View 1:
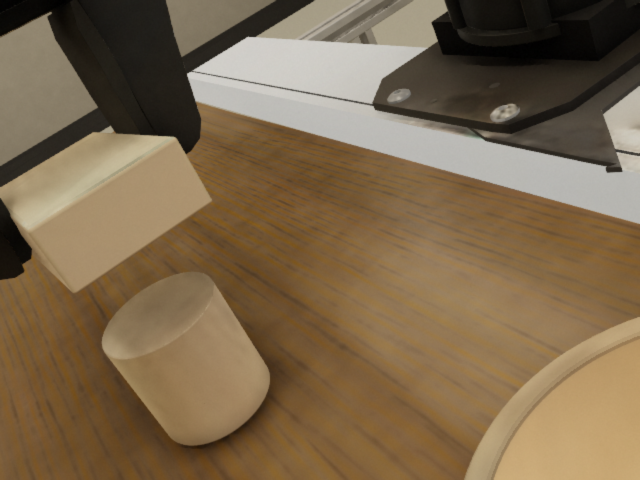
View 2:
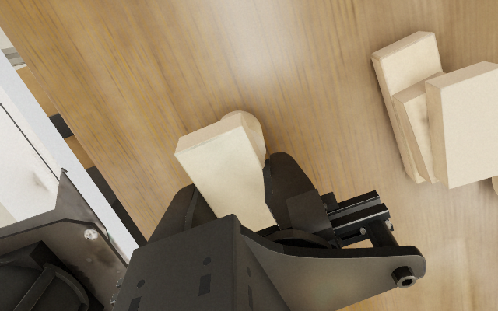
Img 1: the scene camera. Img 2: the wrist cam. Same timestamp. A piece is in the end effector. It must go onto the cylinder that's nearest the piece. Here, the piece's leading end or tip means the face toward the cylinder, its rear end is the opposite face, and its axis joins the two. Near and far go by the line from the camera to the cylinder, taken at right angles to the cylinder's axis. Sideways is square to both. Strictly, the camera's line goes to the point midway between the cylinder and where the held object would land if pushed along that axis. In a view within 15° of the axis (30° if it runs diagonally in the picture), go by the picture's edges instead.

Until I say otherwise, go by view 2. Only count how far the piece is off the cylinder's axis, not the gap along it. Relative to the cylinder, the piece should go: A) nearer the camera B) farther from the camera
A

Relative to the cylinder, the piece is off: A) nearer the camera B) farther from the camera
B

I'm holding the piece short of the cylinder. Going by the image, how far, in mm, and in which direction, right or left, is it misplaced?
1 mm, left

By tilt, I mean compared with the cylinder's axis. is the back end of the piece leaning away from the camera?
yes

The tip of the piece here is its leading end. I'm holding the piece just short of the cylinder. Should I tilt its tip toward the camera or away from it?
Away from the camera.
